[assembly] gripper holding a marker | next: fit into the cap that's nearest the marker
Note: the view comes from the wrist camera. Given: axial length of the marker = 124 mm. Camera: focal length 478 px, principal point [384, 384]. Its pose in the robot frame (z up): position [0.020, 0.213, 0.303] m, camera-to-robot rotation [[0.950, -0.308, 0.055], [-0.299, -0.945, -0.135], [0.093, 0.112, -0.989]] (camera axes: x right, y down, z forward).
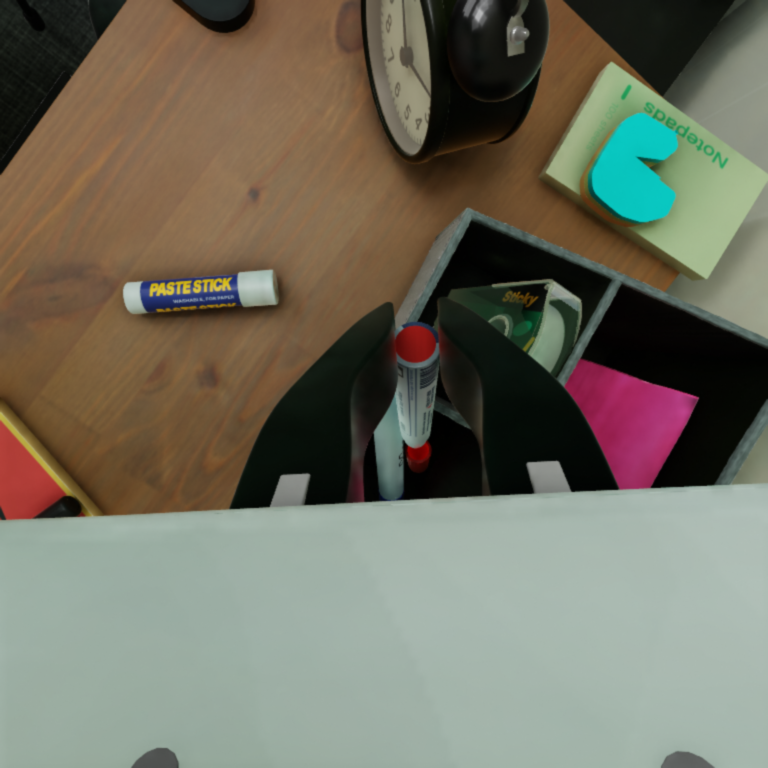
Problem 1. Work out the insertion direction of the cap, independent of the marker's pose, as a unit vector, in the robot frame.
[0.00, -0.50, -0.87]
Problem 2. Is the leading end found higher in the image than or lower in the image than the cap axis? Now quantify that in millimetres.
0.4 mm higher
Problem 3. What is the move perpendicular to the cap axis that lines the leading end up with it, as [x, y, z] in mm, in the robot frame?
[1.3, -0.7, 0.4]
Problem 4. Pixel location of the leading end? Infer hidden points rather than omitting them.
[415, 445]
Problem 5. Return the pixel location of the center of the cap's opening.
[418, 449]
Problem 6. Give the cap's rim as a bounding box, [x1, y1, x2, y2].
[407, 439, 428, 460]
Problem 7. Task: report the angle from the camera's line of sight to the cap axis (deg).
14
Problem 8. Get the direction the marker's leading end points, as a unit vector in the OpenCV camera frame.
[0.06, 0.38, 0.92]
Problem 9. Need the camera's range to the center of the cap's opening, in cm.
27.7 cm
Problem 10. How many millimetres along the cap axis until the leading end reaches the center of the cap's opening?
Hard to tell when looking along the axis: about 0 to 20 mm. A side view would settle it.
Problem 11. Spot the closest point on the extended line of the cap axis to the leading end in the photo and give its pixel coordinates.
[418, 446]
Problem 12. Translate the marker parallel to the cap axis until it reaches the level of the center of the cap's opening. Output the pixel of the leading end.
[415, 449]
